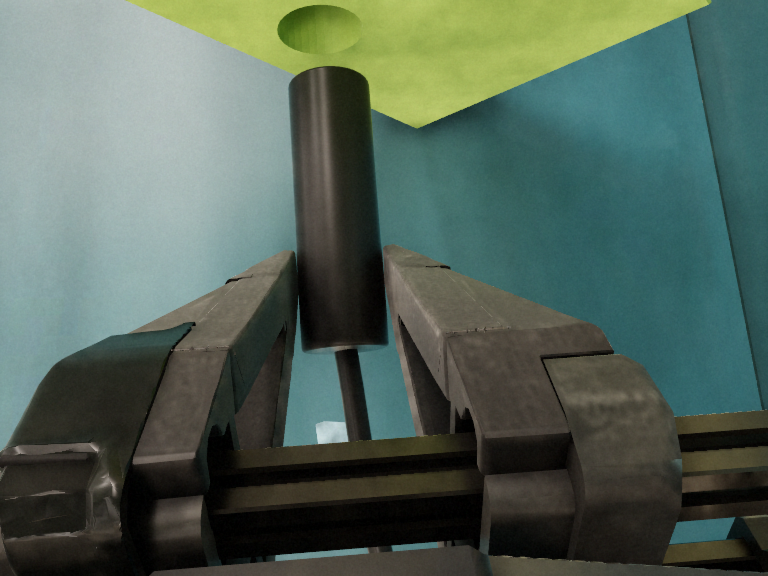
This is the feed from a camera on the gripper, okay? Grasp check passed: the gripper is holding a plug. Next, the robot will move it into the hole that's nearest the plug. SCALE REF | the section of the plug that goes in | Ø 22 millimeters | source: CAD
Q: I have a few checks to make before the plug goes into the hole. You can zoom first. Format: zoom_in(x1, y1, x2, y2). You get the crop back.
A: zoom_in(50, 0, 500, 450)
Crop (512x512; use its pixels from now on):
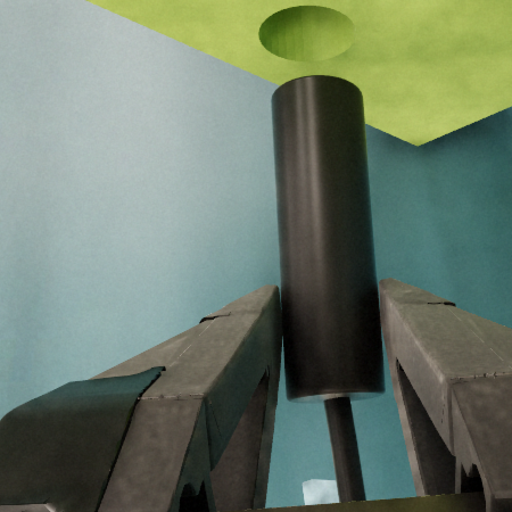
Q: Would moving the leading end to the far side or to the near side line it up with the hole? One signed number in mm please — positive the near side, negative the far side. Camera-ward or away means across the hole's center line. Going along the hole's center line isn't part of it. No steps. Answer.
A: +3.3
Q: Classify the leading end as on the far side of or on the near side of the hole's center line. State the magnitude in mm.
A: far side, 3.3 mm
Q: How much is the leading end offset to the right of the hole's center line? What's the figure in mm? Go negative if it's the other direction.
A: +1.2
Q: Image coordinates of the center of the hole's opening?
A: (307, 35)
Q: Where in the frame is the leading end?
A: (317, 97)
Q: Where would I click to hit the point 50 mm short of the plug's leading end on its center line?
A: (330, 300)
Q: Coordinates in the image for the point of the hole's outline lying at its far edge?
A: (309, 61)
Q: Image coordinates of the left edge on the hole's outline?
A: (258, 37)
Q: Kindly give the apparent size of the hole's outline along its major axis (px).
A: 98 px
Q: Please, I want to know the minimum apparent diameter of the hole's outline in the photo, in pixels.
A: 56 px
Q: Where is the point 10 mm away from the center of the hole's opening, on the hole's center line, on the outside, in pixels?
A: (310, 73)
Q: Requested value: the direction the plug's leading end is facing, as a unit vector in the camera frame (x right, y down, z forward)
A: [-0.08, -0.98, 0.19]
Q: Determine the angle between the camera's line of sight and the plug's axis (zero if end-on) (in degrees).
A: 62°
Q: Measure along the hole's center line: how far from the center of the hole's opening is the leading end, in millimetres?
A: 14.4 mm
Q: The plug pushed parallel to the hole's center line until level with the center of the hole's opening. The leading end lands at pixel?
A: (313, 42)
